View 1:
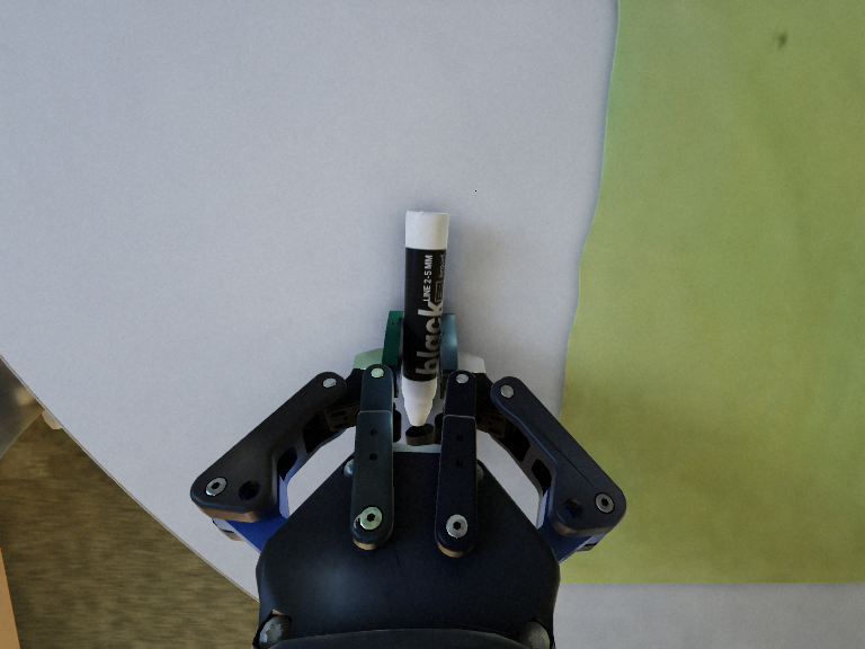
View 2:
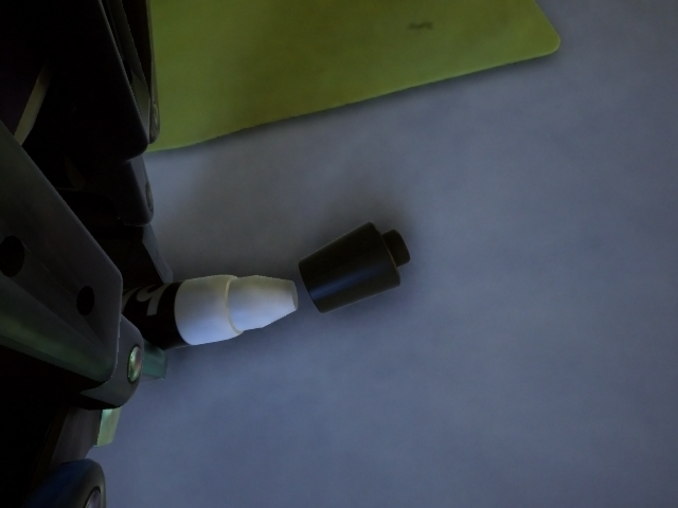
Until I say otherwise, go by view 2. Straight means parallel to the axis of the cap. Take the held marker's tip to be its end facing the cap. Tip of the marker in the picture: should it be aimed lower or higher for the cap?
higher
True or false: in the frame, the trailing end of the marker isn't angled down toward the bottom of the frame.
True
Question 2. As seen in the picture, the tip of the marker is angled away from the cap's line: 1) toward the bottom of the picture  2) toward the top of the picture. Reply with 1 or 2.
1
